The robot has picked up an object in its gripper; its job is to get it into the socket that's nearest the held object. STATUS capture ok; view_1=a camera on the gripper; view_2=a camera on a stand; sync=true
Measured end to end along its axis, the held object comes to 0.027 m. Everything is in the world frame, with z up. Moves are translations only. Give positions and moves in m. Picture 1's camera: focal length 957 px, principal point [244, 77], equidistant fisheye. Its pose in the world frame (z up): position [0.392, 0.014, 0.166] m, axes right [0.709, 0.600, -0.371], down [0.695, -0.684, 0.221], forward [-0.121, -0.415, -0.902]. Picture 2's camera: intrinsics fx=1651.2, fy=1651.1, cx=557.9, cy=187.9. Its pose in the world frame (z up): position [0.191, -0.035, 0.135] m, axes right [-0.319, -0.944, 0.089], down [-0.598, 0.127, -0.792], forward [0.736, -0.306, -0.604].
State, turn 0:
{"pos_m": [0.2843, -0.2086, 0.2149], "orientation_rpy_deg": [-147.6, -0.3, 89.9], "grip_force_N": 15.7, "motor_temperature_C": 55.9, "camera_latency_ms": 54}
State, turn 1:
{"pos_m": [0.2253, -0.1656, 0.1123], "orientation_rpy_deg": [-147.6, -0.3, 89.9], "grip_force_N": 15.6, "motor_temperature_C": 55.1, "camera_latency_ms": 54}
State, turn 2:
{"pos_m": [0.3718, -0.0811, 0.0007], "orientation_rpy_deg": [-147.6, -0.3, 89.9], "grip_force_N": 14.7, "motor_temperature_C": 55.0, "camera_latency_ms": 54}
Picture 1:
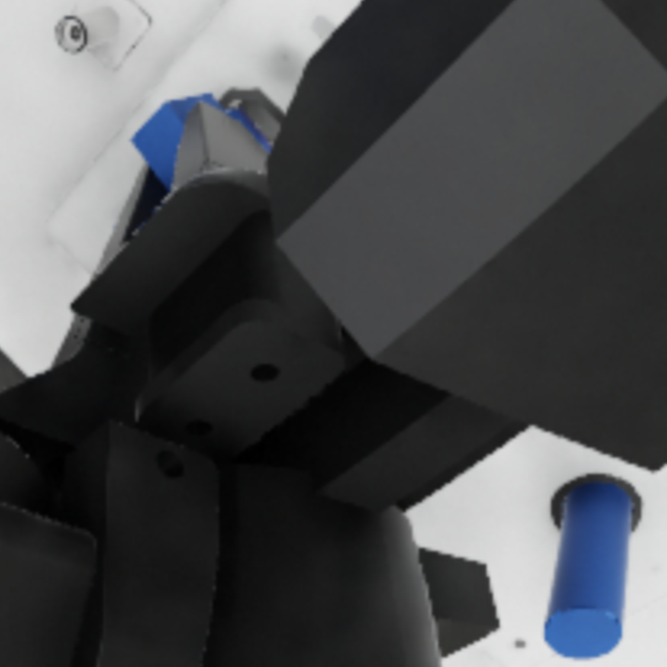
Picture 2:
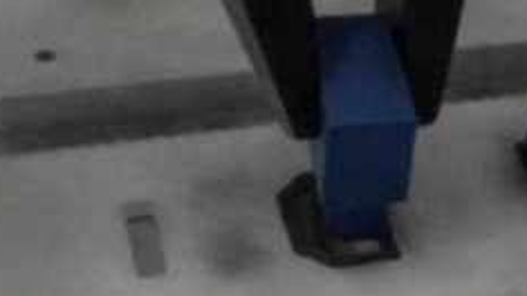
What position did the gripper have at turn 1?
[0.2253, -0.1656, 0.1123]
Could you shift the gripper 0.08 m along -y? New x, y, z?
[0.3718, -0.1611, 0.0007]
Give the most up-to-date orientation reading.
[-147.6, -0.3, 89.9]
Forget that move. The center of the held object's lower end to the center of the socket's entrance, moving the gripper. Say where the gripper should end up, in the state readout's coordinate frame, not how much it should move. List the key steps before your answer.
Now at [0.3718, -0.0811, 0.0007]
Move by [0.0005, 0.0017, -0.0035]
x: 0.3718 + 0.0005 = 0.3723
y: -0.0811 + 0.0017 = -0.0794
z: 0.0007 - 0.0035 = -0.0028
Final answer: [0.3723, -0.0794, -0.0028]
